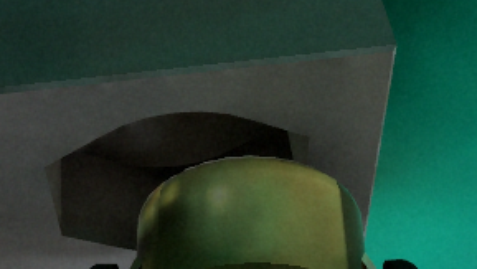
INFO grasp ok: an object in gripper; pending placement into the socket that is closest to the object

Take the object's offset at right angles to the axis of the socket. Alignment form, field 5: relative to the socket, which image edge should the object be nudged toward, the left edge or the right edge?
Left edge
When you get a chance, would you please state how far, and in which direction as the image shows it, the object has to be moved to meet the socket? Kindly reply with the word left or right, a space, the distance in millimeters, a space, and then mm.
left 7.6 mm
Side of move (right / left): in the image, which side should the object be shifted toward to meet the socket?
Left
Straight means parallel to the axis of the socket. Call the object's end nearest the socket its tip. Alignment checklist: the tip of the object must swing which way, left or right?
left
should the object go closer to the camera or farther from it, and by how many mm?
closer to the camera, 3.3 mm
